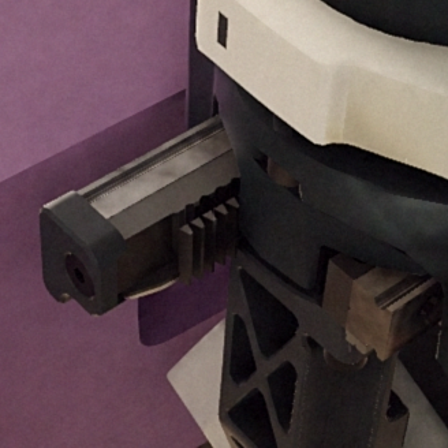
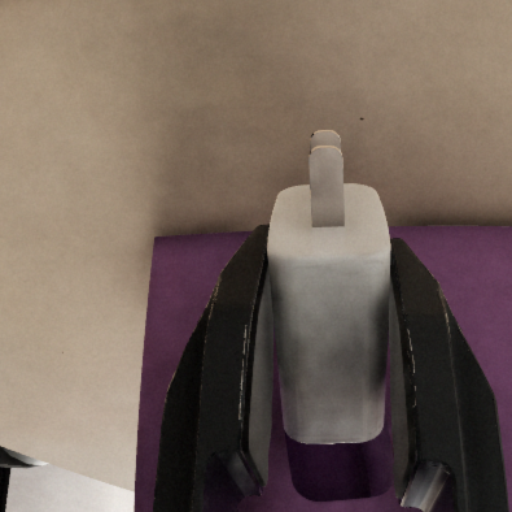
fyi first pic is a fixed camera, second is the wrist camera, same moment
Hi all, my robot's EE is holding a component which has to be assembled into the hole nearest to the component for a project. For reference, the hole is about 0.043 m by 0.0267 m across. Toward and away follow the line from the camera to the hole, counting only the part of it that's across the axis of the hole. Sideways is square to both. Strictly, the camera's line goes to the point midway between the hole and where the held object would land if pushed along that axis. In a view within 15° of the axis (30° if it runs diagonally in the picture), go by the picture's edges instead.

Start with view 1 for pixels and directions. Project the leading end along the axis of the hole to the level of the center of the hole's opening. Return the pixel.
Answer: (209, 271)
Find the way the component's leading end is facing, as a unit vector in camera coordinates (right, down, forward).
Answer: [-0.55, -0.81, 0.19]
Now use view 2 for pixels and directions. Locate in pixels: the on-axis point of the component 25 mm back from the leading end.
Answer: (330, 298)
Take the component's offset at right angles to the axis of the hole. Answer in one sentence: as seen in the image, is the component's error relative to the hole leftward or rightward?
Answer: Its error is leftward.
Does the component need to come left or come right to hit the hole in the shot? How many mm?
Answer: Right, 2.2 mm
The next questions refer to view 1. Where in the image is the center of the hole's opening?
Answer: (204, 262)
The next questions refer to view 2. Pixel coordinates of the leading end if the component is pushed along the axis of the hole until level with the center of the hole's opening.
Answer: (329, 410)
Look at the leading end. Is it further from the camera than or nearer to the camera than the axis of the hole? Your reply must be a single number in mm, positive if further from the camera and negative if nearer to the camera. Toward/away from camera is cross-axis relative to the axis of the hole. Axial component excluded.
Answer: 3.4
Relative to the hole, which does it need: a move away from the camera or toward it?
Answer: toward
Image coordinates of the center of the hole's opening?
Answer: (335, 422)
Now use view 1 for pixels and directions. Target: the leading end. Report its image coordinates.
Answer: (242, 316)
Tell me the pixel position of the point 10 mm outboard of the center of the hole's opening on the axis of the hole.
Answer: (236, 306)
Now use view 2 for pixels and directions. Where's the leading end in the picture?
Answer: (333, 387)
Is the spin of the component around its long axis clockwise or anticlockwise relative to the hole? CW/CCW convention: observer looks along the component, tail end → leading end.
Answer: Clockwise
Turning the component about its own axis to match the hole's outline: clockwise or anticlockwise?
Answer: Anticlockwise
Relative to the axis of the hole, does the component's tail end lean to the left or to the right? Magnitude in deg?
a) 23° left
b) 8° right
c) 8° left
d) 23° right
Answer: c
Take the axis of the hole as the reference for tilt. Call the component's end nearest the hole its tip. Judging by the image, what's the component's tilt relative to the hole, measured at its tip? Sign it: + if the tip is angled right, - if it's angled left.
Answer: 8°
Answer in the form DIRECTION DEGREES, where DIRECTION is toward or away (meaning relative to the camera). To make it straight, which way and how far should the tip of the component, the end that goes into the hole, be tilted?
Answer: away 16
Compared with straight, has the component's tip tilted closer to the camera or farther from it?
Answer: Closer to the camera.
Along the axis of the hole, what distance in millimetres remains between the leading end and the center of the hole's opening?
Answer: 10.4 mm
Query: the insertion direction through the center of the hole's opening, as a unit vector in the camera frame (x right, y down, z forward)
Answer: [-0.03, 0.62, 0.78]
